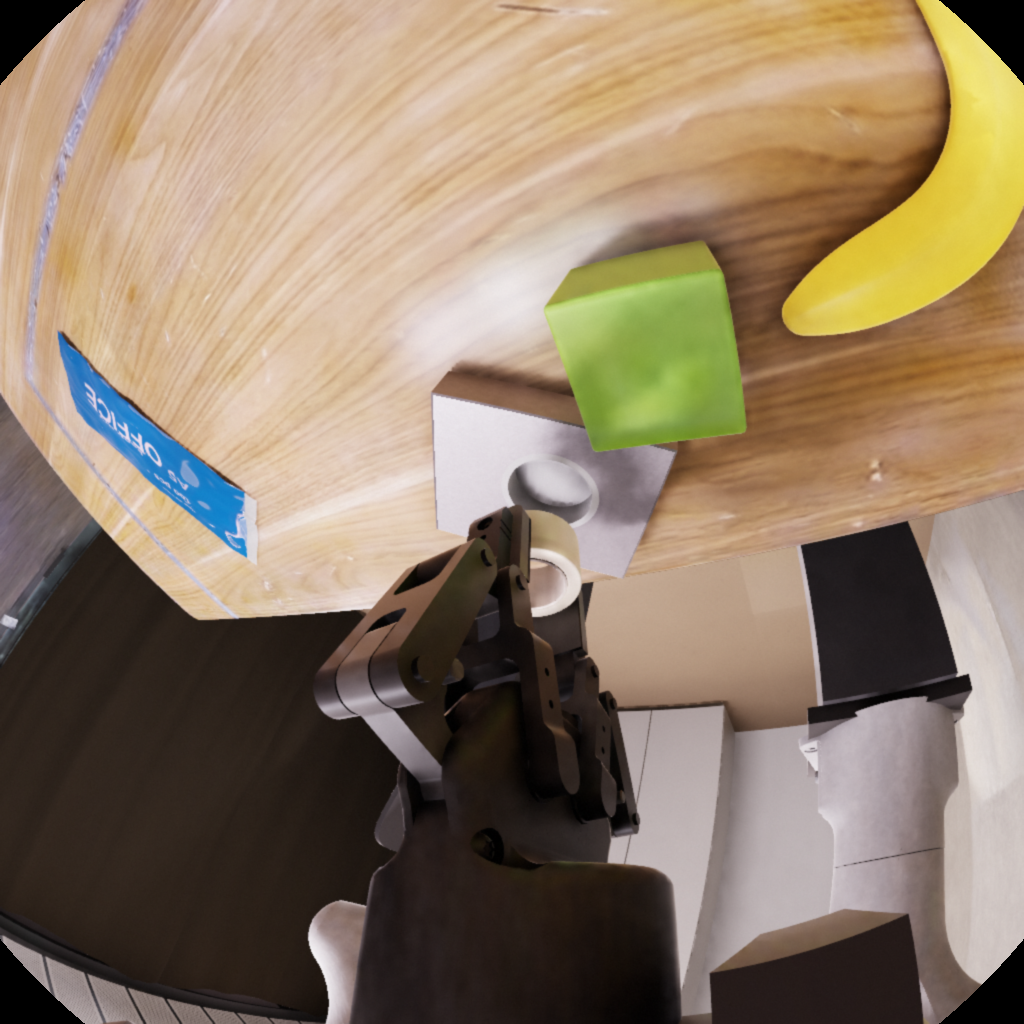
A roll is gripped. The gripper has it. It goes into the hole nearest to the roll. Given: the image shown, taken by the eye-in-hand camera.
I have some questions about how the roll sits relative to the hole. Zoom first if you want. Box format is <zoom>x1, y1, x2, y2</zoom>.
<zoom>450, 400, 670, 620</zoom>
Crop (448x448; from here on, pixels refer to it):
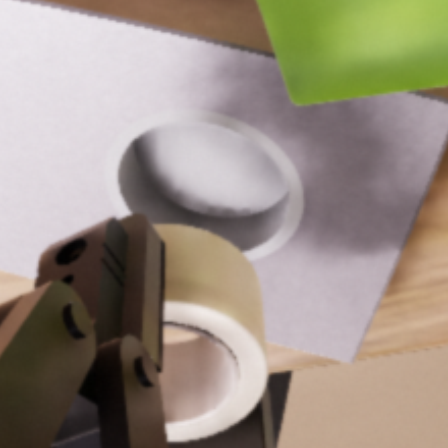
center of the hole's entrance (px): (202, 192)
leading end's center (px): (166, 298)
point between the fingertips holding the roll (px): (165, 338)
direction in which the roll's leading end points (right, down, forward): [0.05, -0.61, 0.79]
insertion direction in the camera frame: [0.27, -0.68, 0.68]
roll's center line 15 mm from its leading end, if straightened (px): (148, 353)
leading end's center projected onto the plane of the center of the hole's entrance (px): (200, 193)
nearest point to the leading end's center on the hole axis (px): (168, 296)

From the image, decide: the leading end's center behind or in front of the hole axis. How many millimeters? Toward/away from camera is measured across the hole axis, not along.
1 mm behind

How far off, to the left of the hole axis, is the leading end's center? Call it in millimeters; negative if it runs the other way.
0

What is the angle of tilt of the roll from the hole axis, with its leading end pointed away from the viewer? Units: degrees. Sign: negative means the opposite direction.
9.7

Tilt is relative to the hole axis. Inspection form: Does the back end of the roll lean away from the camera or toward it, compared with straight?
The back end leans 9.7° toward the camera.
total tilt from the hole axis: 14.7°
